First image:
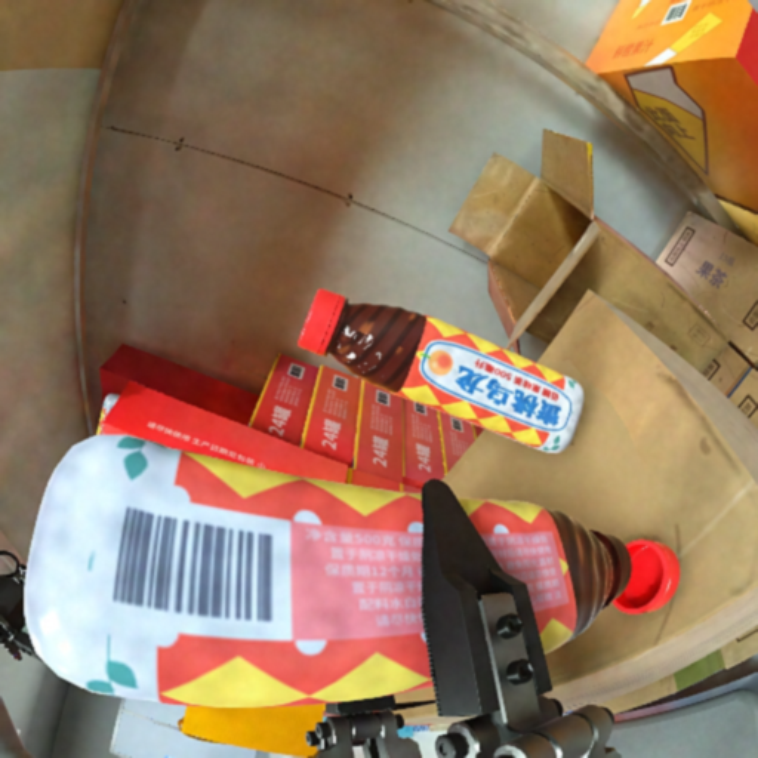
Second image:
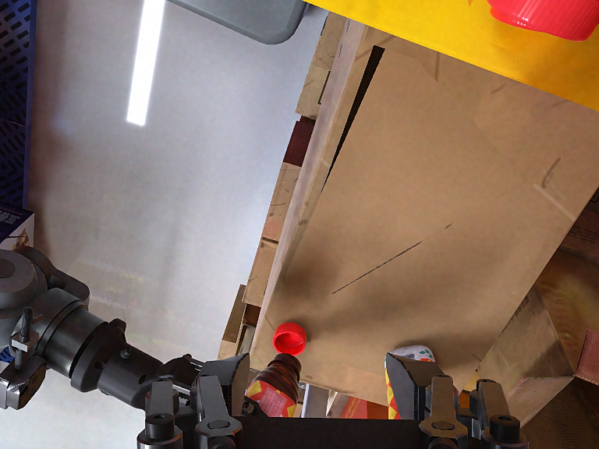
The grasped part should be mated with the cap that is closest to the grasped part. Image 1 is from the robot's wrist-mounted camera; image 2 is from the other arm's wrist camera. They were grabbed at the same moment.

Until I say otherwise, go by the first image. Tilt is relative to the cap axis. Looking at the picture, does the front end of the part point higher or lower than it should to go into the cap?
higher
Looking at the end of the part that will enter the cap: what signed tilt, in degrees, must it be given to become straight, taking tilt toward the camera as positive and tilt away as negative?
7°
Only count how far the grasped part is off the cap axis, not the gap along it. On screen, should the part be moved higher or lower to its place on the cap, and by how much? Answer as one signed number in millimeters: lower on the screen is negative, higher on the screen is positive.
-2.9 mm
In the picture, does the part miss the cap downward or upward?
It misses upward in the picture.
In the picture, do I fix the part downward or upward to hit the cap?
Fix it downward in the picture.
